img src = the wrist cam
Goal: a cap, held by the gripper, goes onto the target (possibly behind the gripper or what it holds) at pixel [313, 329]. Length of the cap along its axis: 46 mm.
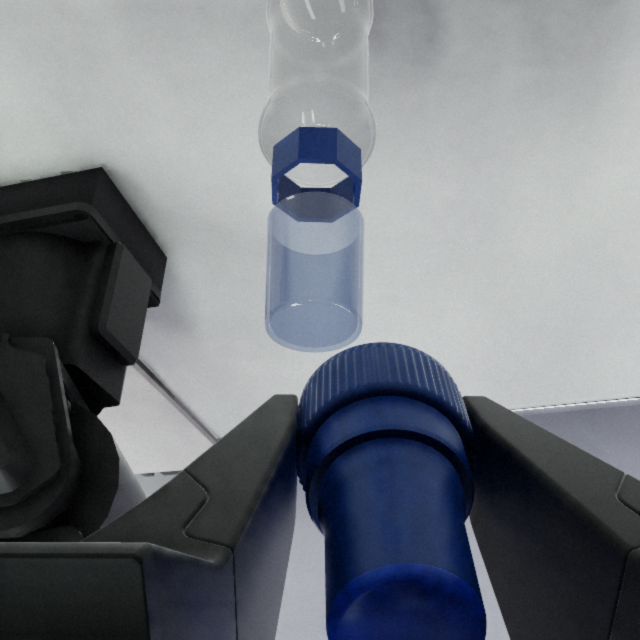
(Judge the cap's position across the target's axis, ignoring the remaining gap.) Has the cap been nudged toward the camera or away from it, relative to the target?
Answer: Toward it
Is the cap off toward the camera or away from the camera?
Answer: toward the camera
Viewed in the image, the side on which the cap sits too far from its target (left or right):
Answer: Right
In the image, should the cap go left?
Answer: Yes
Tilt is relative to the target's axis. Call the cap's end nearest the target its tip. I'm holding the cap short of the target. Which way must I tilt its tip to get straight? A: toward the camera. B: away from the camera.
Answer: A
